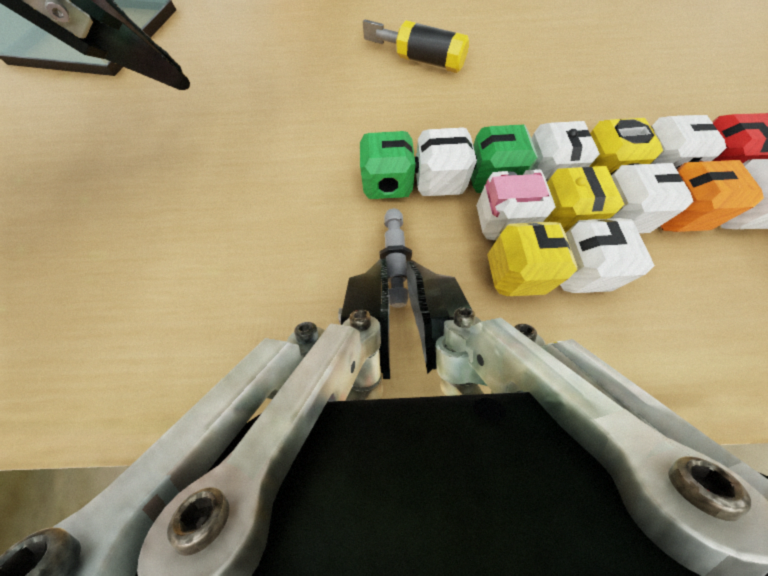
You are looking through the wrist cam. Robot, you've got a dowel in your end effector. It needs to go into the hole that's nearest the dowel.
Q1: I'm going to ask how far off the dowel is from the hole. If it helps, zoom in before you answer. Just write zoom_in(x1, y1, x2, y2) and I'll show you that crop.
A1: zoom_in(330, 170, 450, 290)
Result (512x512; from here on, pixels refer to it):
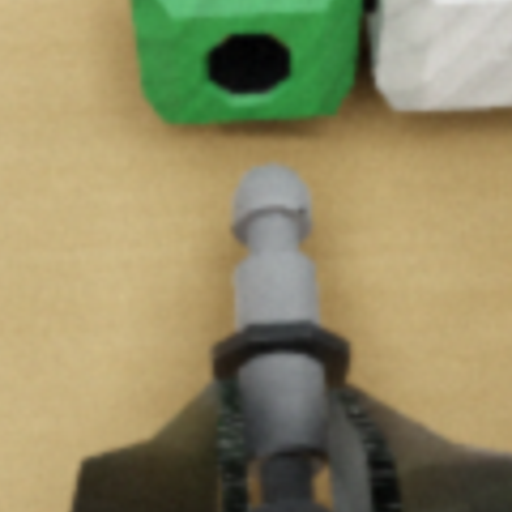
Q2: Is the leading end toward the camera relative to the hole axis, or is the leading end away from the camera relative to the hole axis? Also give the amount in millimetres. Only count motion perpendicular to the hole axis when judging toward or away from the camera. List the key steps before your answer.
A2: Leading end at (269, 182), hole at (249, 68)
Gap along the axis ≈ 16.0 mm
Pushed straight in, it lands at (263, 80)
Its miss has a component of 12.9 px away from the camera
Scale that way ≈ 5.49 px/mm
Offset = 12.9 / 5.49 = 2.3 mm
=> away, 2.3 mm
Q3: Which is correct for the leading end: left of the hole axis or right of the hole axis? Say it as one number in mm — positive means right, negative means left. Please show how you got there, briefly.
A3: Leading end at (269, 182), hole at (249, 68)
Gap along the axis ≈ 16.0 mm
Pushed straight in, it lands at (263, 80)
Its miss has a component of 13.3 px right
Scale that way ≈ 7.75 px/mm
Offset = 13.3 / 7.75 = 1.7 mm
=> 1.7
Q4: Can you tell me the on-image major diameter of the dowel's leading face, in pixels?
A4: 70 px
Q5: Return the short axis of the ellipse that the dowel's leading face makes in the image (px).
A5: 44 px
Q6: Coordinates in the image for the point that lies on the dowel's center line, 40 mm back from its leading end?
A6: (286, 475)
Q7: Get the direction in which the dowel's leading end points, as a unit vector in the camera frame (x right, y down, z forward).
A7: [-0.03, -0.93, 0.38]
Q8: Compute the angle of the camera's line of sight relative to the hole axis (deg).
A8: 48 degrees
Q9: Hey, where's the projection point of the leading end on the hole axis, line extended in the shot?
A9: (255, 171)
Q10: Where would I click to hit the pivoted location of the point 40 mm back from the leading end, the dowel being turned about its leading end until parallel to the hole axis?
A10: (289, 477)
